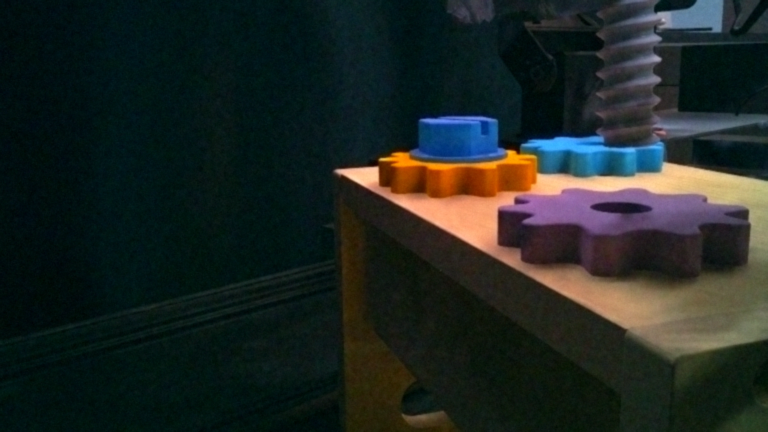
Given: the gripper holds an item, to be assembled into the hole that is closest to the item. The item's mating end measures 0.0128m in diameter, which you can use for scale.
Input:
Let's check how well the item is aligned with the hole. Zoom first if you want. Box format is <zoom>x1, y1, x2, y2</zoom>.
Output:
<zoom>408, 0, 768, 360</zoom>
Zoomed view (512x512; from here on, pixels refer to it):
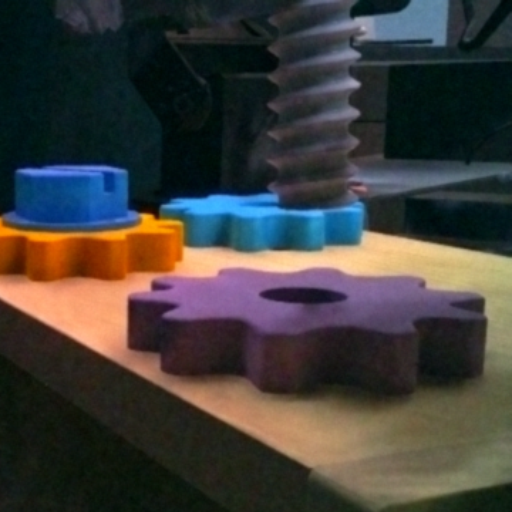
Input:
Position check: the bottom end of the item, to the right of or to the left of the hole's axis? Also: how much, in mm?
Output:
1.5 mm right
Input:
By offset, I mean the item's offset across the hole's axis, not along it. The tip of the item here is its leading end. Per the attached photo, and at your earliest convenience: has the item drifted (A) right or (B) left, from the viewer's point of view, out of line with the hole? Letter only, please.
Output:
A
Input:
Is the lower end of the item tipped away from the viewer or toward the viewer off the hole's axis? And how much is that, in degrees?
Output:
1° toward
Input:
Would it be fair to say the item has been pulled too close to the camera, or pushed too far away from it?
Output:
pulled
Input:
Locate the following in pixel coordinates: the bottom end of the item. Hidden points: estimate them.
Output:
[316, 208]
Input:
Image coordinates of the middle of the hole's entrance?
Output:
[302, 294]
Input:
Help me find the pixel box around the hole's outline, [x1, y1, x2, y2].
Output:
[259, 286, 347, 303]
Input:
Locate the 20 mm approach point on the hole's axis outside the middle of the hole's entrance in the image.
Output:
[308, 167]
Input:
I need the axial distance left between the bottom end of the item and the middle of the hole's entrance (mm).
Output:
14.8
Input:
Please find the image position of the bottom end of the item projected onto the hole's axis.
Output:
[306, 201]
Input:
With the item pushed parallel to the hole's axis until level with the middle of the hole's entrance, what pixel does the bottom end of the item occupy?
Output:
[312, 307]
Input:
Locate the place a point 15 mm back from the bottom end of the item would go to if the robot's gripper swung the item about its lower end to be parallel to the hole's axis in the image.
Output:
[321, 103]
